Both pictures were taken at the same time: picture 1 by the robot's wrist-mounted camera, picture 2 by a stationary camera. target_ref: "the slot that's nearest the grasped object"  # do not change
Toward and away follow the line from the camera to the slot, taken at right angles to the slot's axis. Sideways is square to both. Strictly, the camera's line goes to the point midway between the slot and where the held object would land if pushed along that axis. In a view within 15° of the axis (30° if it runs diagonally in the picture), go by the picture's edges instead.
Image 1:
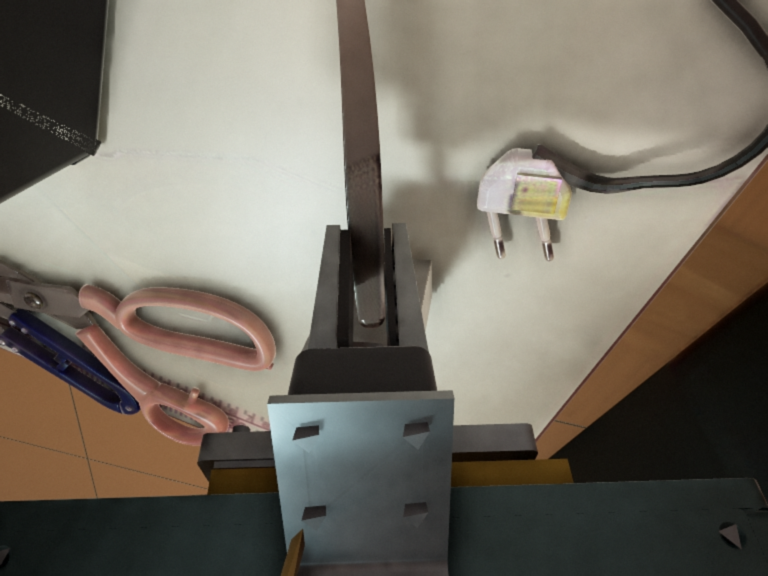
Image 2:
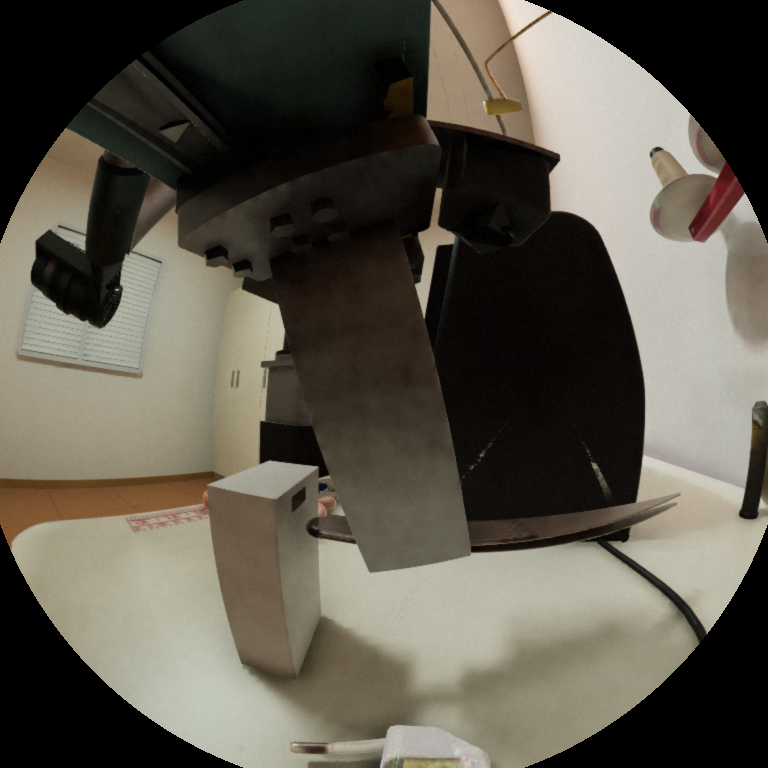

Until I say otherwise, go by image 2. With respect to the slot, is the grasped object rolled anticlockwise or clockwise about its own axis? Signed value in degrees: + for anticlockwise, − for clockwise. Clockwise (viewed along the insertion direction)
+12

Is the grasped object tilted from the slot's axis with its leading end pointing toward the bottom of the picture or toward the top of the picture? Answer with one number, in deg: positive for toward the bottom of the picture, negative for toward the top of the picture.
-1

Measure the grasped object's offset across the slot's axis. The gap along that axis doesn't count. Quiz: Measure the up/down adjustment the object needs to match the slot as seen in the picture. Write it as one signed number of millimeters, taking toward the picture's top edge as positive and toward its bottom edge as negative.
+6.6 mm

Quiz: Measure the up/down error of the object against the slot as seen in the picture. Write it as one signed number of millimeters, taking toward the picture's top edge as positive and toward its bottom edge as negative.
-6.6 mm
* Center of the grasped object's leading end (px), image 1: [372, 329]
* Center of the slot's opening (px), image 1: [365, 346]
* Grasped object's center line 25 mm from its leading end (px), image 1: [367, 265]
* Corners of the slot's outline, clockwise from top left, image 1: [348, 341], [384, 343], [381, 351], [345, 349]
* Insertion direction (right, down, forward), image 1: [0.06, 0.84, 0.54]
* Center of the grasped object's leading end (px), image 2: [306, 523]
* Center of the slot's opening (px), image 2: [299, 498]
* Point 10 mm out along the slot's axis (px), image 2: [334, 503]
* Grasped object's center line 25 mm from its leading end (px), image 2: [399, 534]
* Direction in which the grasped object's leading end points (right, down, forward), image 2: [-1.00, -0.07, 0.04]
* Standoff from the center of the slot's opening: 2.5 mm
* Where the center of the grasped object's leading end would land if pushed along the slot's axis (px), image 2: [298, 522]
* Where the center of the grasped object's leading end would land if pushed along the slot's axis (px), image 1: [372, 334]
